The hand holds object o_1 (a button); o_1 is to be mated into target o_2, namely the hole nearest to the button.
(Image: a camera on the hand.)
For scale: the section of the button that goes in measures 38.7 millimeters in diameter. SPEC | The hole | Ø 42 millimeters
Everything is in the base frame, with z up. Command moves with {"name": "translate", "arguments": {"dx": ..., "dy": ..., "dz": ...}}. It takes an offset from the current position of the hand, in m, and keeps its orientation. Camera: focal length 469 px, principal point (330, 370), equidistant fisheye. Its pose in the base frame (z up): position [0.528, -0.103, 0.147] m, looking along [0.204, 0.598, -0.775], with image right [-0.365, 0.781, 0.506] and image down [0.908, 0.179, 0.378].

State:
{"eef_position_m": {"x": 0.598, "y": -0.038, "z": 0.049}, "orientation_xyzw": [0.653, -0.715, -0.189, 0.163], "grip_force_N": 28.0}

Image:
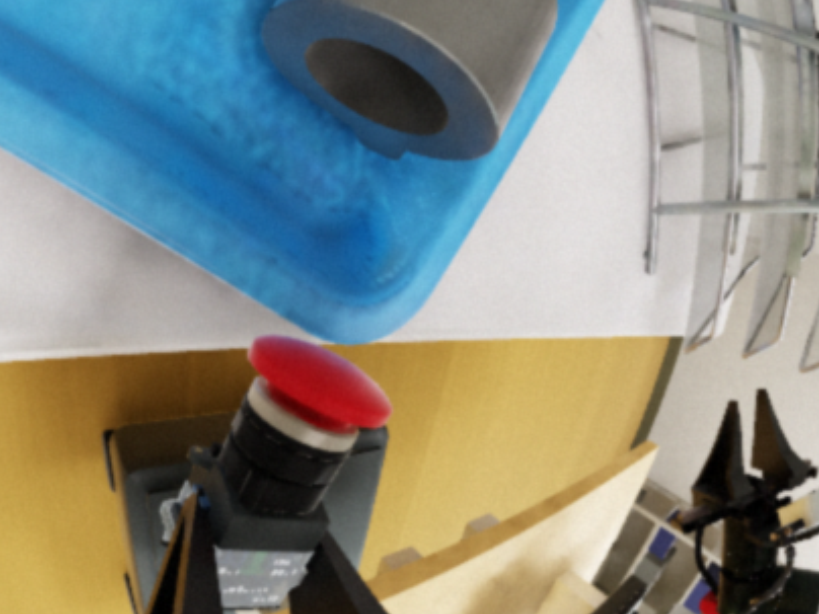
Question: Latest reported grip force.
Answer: 28.0 N

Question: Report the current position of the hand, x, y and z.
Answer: {"x": 0.598, "y": -0.038, "z": 0.049}
